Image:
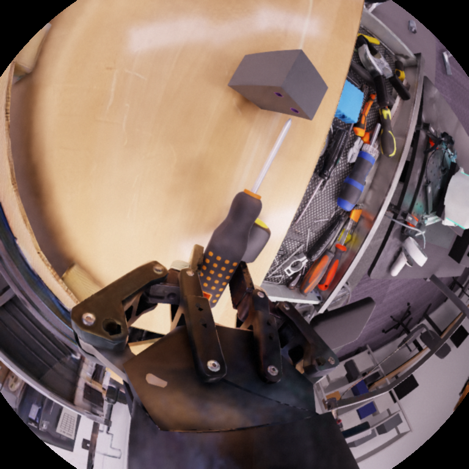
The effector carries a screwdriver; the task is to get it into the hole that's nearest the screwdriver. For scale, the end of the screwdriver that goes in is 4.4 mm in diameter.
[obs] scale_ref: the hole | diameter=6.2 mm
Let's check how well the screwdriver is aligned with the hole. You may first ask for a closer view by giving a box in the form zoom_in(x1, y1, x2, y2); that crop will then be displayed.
zoom_in(240, 70, 340, 170)
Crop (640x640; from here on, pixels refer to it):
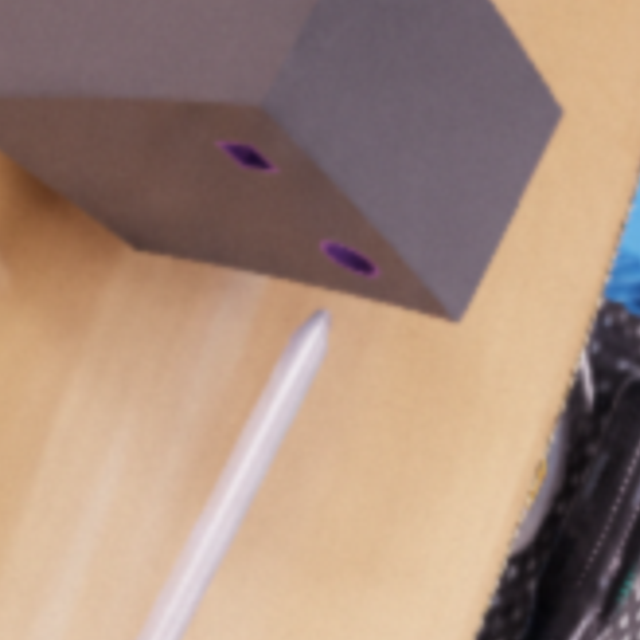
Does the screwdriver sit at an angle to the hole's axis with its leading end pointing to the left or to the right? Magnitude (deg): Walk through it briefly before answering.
Leading end at x=325, y=312
30 mm back along its center line: x=212, y=535
If it were straight, that would be at x=209, y=537
The difference has a component of 1.5 px to the right
At about 9.11 px/mm, that's 1.5 / 9.11 = 0.2 mm
Its back end leans asin(0.2 / 30) = 0° that way
Final answer: 0°
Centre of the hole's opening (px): x=349, y=259
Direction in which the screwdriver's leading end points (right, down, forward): [0.43, -0.85, -0.29]
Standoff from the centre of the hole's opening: 6.7 mm
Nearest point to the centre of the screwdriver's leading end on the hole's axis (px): x=324, y=307
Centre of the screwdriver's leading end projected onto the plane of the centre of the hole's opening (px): x=349, y=264
